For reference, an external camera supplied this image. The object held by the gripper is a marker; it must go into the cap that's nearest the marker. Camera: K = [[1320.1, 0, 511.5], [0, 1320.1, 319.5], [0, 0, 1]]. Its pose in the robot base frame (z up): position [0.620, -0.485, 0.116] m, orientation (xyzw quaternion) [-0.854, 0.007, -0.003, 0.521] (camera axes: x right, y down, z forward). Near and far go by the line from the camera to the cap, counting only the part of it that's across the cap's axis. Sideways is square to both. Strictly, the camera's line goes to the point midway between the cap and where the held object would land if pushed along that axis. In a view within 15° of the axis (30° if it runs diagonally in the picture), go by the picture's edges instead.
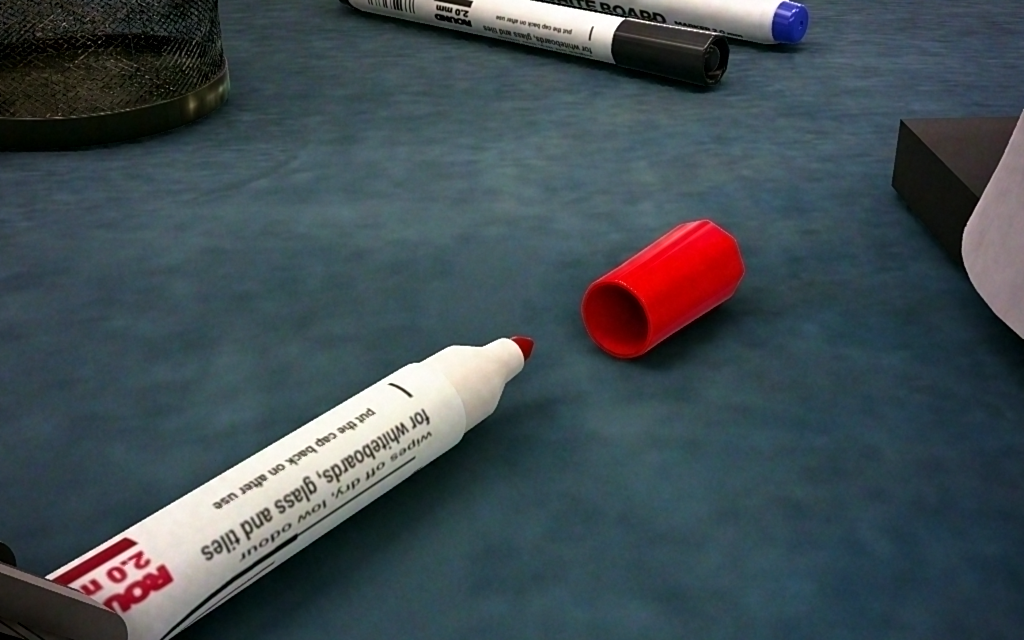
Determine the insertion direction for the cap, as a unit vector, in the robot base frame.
[0.62, 0.78, 0.00]
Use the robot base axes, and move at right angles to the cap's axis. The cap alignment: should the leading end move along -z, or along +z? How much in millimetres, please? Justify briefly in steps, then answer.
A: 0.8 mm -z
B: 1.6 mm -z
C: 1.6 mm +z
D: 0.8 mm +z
Move toward the bottom of the picture ≈ 4.8 mm, along [0.53, -0.42, -0.73]
Move to the far side ≈ -2.8 mm, along [-0.57, 0.46, -0.68]
z: 4.8 × -0.73 + -2.8 × -0.68 = -1.6 mm
Answer: B
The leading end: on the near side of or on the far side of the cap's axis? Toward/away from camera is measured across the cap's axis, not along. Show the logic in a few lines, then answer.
Leading end at (530, 342), cap at (616, 319)
Gap along the axis ≈ 18.5 mm
Pushed straight in, it lands at (591, 303)
Its miss has a component of 11.9 px to the far side
Scale that way ≈ 4.18 px/mm
Offset = 11.9 / 4.18 = 2.8 mm
Answer: Far side
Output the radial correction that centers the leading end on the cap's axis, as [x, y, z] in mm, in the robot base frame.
[4.2, -3.3, -1.6]
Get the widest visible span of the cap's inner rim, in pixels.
75
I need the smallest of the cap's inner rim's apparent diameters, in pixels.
56
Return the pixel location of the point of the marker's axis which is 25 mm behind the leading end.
(435, 402)
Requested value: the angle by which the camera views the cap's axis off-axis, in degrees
41
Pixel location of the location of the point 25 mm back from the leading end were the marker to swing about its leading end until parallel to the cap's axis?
(434, 402)
